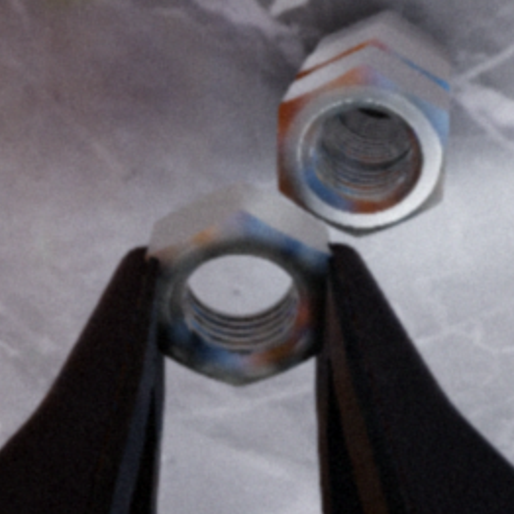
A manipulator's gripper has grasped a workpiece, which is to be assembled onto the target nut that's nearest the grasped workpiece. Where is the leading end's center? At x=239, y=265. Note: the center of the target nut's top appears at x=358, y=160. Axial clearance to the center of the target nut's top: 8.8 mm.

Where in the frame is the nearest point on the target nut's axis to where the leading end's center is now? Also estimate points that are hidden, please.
x=350, y=187

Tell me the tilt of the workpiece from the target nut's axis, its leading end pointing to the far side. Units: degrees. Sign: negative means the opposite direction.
9

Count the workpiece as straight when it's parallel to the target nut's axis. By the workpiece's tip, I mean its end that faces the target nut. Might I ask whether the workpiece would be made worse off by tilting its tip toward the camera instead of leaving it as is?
No

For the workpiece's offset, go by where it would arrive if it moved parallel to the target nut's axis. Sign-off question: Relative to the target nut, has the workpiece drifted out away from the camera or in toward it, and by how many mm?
Out away from the camera, 17.6 mm

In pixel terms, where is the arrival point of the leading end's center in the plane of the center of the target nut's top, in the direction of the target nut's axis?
x=254, y=235

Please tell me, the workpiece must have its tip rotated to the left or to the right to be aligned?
To the right.

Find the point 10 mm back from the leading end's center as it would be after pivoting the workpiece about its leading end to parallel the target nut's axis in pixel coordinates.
x=218, y=304

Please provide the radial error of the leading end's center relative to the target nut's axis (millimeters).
20.0
